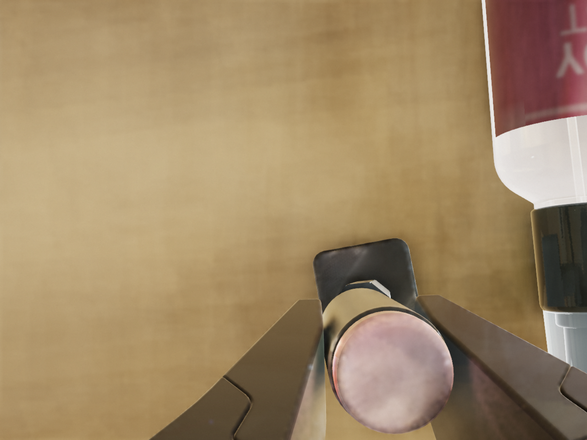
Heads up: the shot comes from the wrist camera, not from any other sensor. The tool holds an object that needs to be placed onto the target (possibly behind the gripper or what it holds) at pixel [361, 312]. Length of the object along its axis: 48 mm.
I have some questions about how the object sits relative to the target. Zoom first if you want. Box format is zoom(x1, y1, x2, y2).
zoom(280, 260, 430, 410)
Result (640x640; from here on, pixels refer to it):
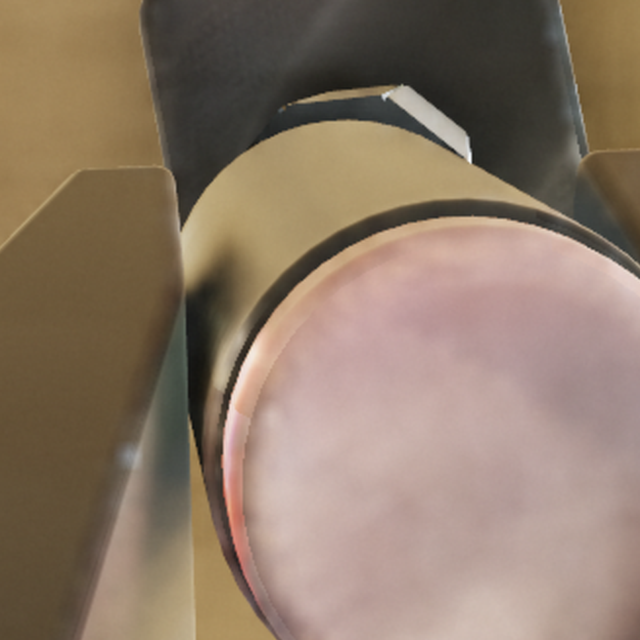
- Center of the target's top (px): (347, 224)
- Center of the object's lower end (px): (348, 300)
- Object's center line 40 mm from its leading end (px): (457, 447)
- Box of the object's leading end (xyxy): [169, 121, 528, 482]
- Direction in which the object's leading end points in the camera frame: [0.02, 0.06, 1.00]
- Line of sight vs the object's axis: 8.2°

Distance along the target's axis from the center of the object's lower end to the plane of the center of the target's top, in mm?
Can't tell exactly when looking along the axis: roughly 0 to 10 mm. A look from the side would help.
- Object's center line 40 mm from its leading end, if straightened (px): (291, 418)
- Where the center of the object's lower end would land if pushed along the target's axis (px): (350, 296)

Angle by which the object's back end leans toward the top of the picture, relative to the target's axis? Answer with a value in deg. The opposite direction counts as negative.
-1.2

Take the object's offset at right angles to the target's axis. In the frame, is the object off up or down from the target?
down

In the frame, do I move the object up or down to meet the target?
up

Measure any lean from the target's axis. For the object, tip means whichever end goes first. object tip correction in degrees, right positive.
7.6

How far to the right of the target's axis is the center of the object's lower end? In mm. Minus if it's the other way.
0.1
